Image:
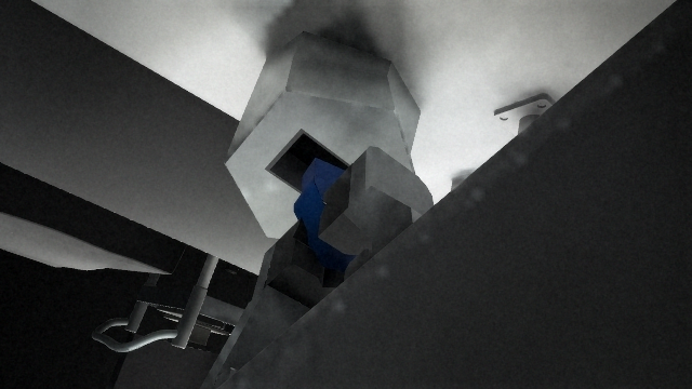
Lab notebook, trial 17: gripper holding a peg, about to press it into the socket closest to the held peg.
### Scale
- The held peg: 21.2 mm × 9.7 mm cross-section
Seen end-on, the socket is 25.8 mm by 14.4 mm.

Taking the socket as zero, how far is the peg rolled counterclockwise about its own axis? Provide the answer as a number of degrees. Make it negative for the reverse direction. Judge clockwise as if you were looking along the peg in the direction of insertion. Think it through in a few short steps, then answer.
Across its leading end, its midline runs from [308, 167] to [372, 194]
Matched to the socket, that would run from [312, 162] to [368, 198]
So it's rolled about 10° counterclockwise
Answer: +10
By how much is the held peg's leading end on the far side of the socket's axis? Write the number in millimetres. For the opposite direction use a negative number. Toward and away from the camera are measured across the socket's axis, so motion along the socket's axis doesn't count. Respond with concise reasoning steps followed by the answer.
Leading end at [341, 181], socket at [324, 179]
Gap along the axis ≈ 7.6 mm
Pushed straight in, it lands at [341, 165]
Its miss has a component of 14.5 px towards the camera
Scale that way ≈ 3.21 px/mm
Offset = 14.5 / 3.21 = 4.5 mm
Answer: -4.5
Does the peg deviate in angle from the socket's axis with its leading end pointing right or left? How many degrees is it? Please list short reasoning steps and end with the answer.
Leading end at [341, 181]
20 mm back along its center line: [346, 240]
If it were straight, that would be at [341, 232]
The difference has a component of 5.4 px right
At about 4.66 px/mm, that's 5.4 / 4.66 = 1.2 mm
Its rear end leans asin(1.2 / 20) = 3° that way, so its leading end points left
Answer: 3° left
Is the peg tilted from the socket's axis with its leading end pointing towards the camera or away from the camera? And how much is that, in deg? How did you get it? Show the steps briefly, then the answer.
If it were straight, the peg would be seen about 33° from end-on
It's seen about 40° from end-on
Its rear end leans 40 - 33 = 7° away from the camera, so its leading end points towards the camera
Answer: 7° towards
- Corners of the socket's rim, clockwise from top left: [303, 132], [378, 188], [343, 220], [269, 170]
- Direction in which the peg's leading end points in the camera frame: [-0.07, -0.66, 0.75]
